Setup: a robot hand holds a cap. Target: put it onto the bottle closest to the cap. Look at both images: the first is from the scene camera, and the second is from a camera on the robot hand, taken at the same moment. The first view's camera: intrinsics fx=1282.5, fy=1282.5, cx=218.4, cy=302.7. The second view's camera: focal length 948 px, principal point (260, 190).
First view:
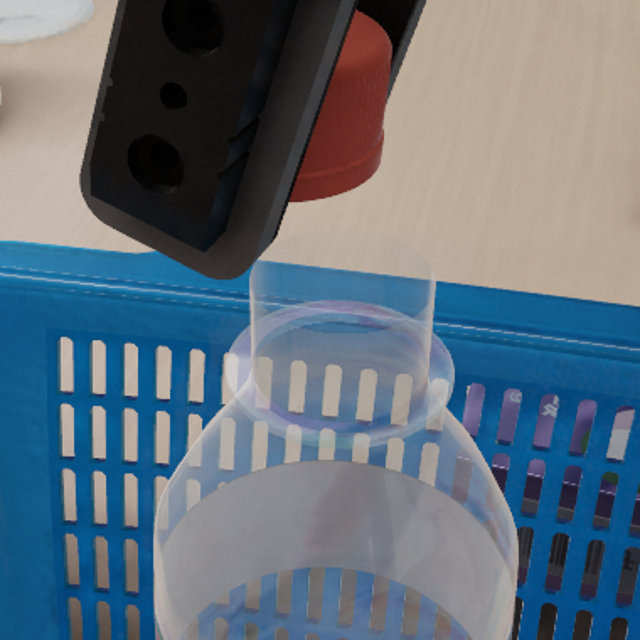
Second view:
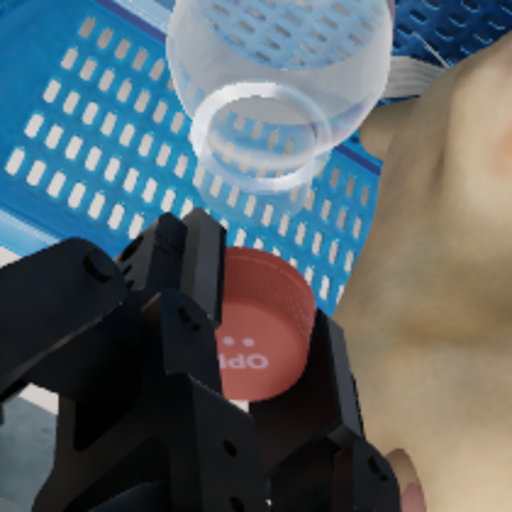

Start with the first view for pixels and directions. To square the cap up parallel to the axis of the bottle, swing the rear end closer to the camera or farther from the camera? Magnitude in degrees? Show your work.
If it were straight, the cap would be seen about 61° from end-on
It's seen about 64° from end-on
Its rear end leans 64 - 61 = 3° farther from the camera, so its leading end points closer to the camera
Final answer: closer, 3°

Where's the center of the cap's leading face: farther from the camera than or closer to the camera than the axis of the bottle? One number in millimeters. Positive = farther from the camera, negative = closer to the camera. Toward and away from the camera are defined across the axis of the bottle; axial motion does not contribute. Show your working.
The first view: leading end at (261, 146), bottle at (339, 364)
The second view: leading end at (245, 301), bottle at (260, 141)
Let g be the gap along the axis, d the offset away from the first view's camera, and s the offset to the right in the first view
s ≈ -10.5 mm
In the first view it looks 25.9 mm out along the axis: 0.79 g + 0.62 d + 0.02 s = 25.9
In the second view it looks 3.1 mm across the axis (right is positive): -0.97 d + 0.23 s = 3.1
Solving: g = 37.5 mm, d = -5.7 mm
Final answer: -5.7

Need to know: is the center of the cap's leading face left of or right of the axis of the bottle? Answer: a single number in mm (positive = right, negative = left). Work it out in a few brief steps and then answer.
Leading end at (261, 146), bottle at (339, 364)
Gap along the axis ≈ 37.8 mm
Pushed straight on, it lands at (263, 389)
Its miss has a component of 75.4 px left
Scale that way ≈ 7.2 px/mm
Offset = 75.4 / 7.2 = 10.5 mm
Final answer: -10.5

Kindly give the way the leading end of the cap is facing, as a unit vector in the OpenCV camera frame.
[-0.05, 0.84, 0.54]

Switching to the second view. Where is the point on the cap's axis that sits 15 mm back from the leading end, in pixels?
(233, 354)

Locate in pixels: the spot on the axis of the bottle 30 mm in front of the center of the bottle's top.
(242, 232)

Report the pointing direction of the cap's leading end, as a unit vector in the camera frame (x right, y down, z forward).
[0.14, -0.58, 0.80]

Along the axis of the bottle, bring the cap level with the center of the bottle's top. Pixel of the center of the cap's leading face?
(266, 181)

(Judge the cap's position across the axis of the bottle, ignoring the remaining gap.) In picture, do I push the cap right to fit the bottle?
No

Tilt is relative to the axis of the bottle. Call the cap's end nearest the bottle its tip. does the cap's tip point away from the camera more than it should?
yes
